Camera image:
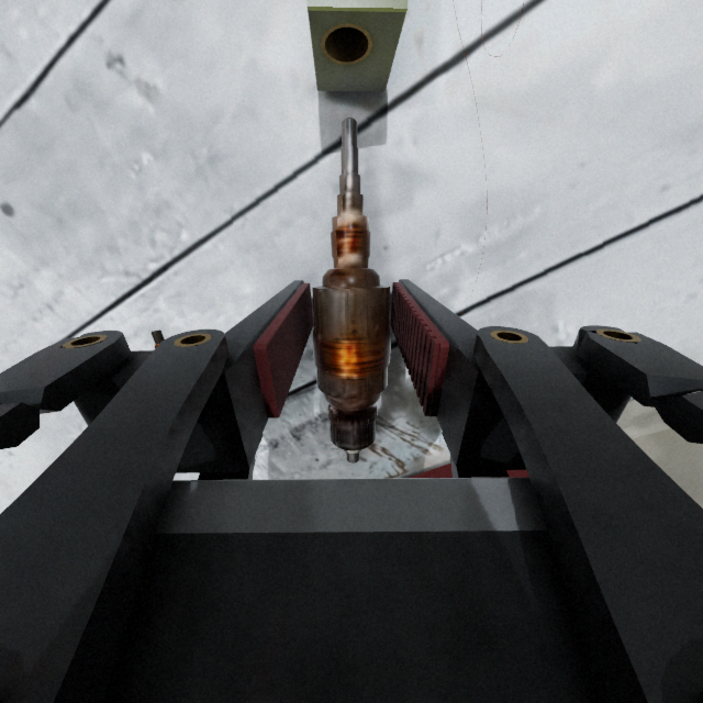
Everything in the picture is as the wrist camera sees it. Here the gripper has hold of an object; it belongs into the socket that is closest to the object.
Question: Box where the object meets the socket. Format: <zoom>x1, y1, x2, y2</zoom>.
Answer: <zoom>180, 0, 480, 300</zoom>
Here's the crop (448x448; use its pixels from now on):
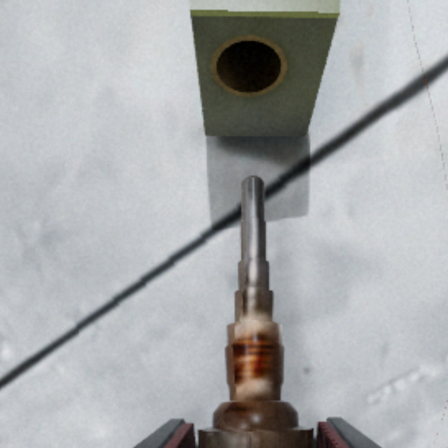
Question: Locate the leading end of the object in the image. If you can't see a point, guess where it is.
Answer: (252, 180)
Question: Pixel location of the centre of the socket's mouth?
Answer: (248, 68)
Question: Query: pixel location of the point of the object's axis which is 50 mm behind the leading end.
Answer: (255, 394)
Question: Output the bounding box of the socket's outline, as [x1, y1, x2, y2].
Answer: [216, 40, 281, 92]
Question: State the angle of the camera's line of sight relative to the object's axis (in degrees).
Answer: 65.7°
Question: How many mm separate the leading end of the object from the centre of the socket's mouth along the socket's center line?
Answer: 17.0 mm
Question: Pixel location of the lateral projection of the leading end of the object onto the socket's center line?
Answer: (250, 165)
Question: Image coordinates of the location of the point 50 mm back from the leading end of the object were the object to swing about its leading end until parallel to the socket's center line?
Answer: (256, 394)
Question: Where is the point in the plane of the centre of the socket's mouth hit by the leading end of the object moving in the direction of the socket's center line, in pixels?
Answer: (251, 91)
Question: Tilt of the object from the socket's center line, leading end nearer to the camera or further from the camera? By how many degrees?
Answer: further, 1.1°
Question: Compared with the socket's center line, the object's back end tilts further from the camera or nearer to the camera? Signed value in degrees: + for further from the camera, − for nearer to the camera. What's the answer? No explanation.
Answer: -1.1
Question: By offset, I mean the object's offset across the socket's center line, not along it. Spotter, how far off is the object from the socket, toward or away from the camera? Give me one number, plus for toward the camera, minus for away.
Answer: -6.7 mm
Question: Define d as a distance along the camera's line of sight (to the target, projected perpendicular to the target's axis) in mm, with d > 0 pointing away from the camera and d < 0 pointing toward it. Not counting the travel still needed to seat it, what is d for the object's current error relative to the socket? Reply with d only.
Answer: 6.7
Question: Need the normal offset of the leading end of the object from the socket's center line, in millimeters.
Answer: 6.7 mm
